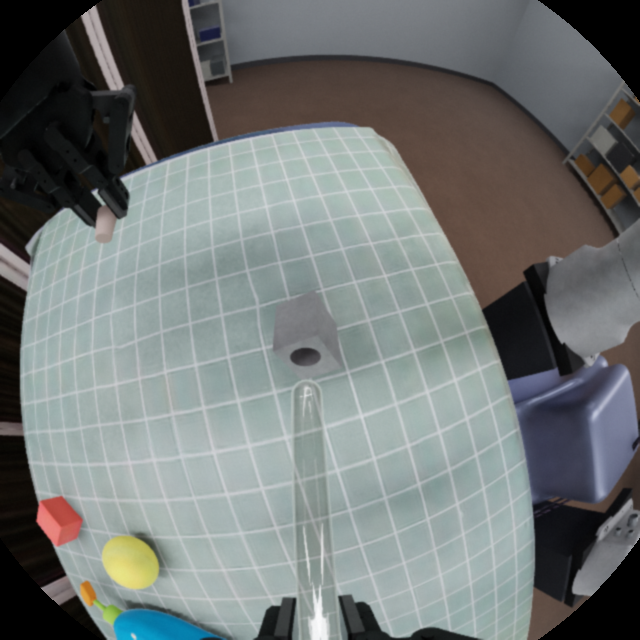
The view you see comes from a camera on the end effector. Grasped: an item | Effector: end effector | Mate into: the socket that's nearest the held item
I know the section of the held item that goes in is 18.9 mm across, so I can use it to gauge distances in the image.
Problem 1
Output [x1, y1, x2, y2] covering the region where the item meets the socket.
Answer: [260, 300, 420, 460]
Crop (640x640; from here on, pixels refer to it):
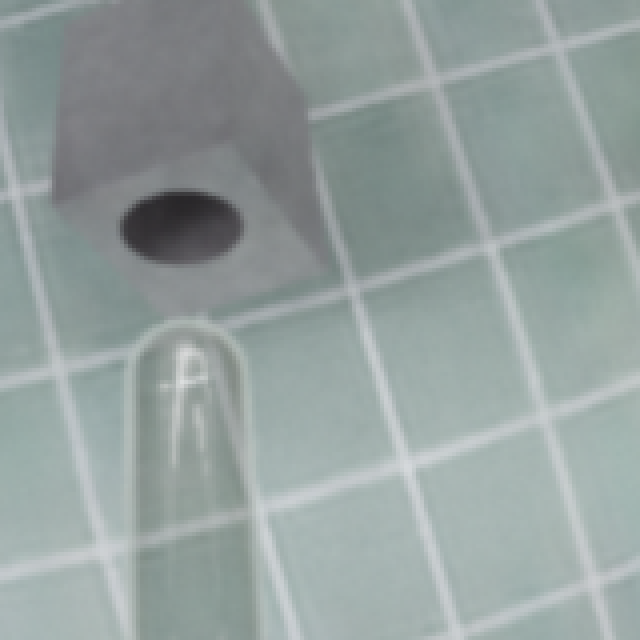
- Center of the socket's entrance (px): (182, 229)
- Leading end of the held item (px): (185, 327)
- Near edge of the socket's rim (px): (180, 190)
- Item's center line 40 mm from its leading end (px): (194, 566)
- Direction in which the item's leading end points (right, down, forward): [-0.06, -0.71, 0.71]

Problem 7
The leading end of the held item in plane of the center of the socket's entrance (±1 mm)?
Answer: No
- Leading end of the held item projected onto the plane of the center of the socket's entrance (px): (181, 221)
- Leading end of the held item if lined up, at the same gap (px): (185, 334)
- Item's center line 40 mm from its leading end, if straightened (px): (194, 567)

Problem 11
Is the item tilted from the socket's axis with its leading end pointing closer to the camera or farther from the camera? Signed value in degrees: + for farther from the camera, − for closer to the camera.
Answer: 0

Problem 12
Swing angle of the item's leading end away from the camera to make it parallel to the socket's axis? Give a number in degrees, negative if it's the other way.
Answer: 0
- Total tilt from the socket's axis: 0°
